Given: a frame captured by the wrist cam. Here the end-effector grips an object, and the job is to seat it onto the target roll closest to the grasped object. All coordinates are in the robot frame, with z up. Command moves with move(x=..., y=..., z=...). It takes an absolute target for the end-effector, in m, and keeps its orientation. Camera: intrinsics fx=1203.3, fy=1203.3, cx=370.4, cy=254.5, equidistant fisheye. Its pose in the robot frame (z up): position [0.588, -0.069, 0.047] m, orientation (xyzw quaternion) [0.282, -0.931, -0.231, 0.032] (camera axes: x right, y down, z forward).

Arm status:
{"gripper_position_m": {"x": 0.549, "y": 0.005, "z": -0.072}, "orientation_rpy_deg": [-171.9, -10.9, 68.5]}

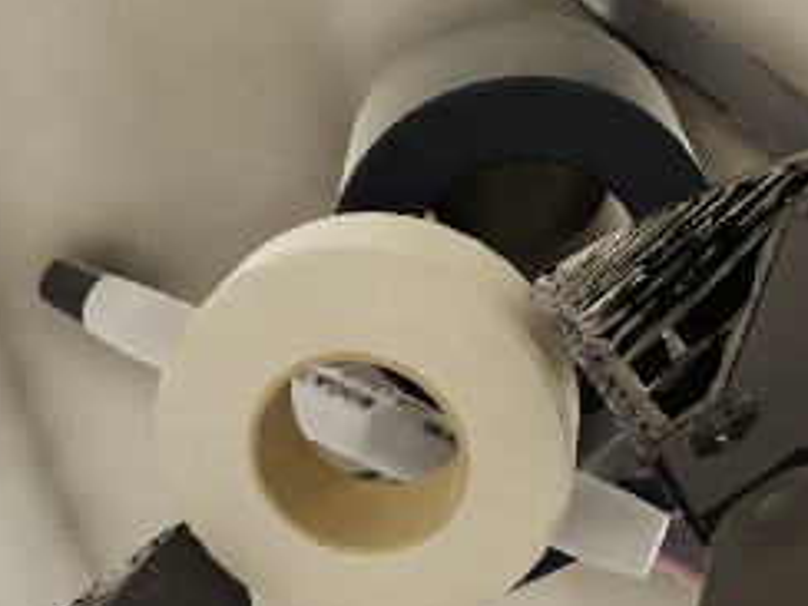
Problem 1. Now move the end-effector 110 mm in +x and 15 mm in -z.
move(x=0.659, y=0.005, z=-0.087)
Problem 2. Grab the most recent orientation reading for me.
[-171.9, -10.9, 68.5]
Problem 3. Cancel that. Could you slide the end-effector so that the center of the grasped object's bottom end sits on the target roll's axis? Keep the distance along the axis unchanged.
move(x=0.537, y=-0.010, z=-0.072)
